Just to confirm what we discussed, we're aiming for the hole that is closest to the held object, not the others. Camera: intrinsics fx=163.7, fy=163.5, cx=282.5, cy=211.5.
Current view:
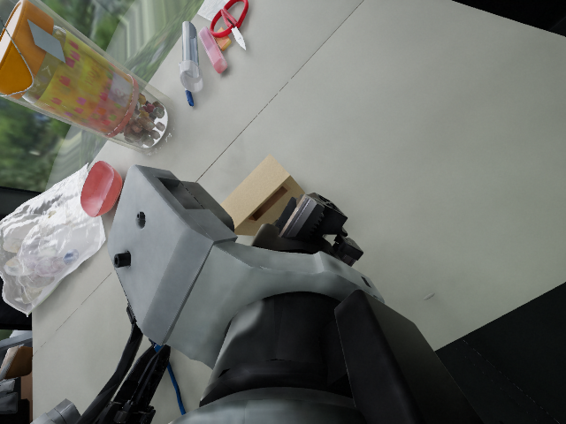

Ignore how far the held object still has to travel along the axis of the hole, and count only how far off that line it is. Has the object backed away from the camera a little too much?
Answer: No
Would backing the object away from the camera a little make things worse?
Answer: No
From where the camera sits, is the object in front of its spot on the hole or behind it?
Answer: in front
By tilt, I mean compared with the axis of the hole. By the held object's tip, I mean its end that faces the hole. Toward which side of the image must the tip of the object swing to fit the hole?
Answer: Right
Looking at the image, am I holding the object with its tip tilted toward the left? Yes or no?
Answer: Yes
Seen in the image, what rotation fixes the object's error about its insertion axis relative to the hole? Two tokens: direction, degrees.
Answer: clockwise 13
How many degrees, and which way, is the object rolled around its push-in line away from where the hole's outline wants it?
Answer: 13° counterclockwise.
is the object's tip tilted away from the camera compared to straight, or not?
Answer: yes
